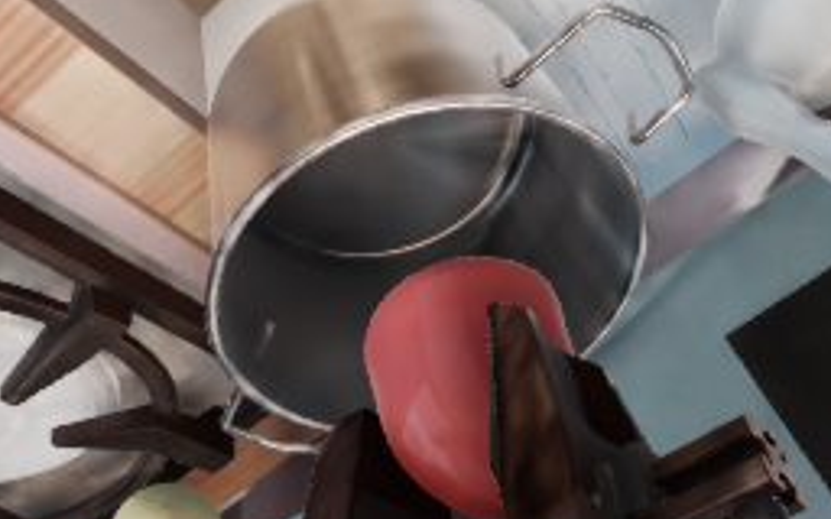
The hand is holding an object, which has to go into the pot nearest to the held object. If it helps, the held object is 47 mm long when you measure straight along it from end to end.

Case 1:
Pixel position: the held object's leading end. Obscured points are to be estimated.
(454, 321)

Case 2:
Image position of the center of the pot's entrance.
(443, 301)

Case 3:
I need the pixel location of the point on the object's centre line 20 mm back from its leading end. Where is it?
(482, 398)

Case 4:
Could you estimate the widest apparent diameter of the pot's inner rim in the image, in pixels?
434 px

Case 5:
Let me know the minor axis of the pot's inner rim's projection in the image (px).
302 px

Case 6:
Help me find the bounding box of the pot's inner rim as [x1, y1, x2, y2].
[218, 111, 637, 432]

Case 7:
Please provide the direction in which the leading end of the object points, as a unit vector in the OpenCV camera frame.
[-0.30, -0.73, 0.62]

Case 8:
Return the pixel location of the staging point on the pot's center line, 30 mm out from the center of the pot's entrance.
(486, 414)

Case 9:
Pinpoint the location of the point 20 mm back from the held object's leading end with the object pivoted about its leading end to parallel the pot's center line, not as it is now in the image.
(482, 394)

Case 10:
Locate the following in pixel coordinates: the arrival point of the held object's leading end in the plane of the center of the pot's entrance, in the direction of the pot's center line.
(450, 313)

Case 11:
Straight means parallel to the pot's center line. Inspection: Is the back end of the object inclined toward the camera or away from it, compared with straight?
The back end is inclined 3.7° away from the camera.

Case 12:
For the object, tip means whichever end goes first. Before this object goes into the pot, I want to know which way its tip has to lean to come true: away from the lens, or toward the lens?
Away from the lens

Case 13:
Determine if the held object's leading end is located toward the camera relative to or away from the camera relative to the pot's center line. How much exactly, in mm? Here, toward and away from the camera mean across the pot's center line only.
Away, 4.4 mm

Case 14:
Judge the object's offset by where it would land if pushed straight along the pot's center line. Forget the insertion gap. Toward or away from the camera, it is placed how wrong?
Too far away from the camera
